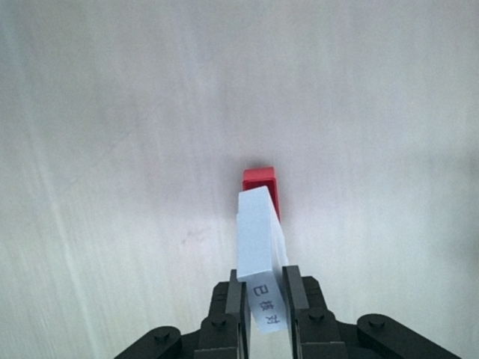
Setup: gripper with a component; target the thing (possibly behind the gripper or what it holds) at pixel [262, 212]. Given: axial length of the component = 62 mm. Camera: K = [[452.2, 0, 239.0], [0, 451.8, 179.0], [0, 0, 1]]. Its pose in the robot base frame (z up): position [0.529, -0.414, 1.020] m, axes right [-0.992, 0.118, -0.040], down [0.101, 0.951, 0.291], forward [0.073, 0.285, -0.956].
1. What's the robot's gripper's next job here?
Tilt the component's back end 13 degrees toward the viewer, pivoting on its leading end. Roll it 11 degrees clockwise, as seen from its back end. Then guide it straight in.
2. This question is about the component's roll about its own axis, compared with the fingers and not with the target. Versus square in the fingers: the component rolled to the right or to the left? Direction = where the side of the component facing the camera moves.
Left
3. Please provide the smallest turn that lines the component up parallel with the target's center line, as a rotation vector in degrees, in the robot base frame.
[13, 0, 0]
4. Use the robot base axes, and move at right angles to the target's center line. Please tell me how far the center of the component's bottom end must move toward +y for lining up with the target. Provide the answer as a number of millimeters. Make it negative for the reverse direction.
-0.2
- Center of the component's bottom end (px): (262, 216)
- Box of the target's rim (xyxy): [244, 179, 280, 243]
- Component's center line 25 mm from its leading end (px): (263, 246)
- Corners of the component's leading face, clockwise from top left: (238, 192), (266, 185), (284, 237), (257, 244)
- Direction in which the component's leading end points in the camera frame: [0.02, -0.50, 0.87]
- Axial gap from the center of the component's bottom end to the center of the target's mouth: 5.2 mm
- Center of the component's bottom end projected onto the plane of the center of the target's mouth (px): (262, 212)
